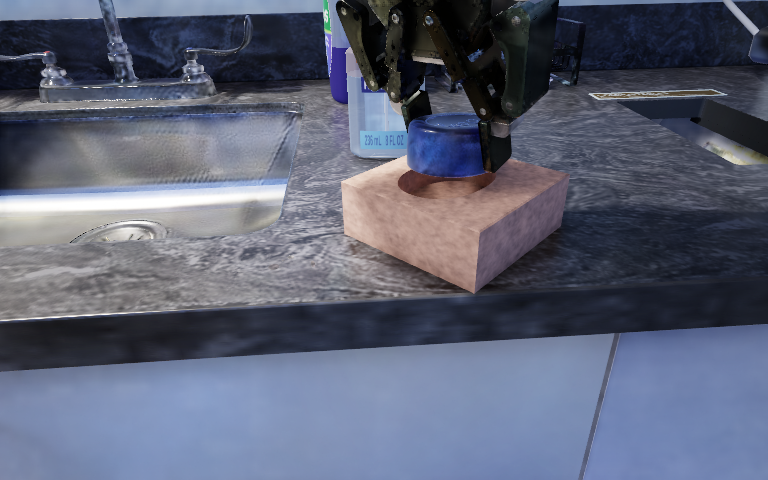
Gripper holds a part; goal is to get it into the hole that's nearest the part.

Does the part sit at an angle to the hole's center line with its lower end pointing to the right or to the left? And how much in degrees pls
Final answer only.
Left, 3 deg
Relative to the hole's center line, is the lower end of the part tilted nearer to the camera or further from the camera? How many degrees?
Nearer, 6 deg
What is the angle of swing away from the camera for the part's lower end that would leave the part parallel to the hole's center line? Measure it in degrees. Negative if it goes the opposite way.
+6
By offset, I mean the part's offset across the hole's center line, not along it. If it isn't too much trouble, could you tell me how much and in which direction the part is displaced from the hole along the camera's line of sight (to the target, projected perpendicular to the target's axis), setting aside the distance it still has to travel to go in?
3.5 mm toward the camera
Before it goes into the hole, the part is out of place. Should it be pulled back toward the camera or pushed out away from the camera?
Pushed out
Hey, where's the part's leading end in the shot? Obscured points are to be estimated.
(454, 164)
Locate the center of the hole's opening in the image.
(447, 177)
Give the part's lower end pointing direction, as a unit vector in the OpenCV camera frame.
[-0.04, 0.91, 0.41]
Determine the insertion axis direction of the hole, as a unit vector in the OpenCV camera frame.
[0.02, 0.87, 0.49]
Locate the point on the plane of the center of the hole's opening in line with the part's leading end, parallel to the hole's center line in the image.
(453, 179)
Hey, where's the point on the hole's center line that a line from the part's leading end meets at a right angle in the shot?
(448, 162)
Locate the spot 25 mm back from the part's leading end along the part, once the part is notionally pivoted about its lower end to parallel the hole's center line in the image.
(456, 127)
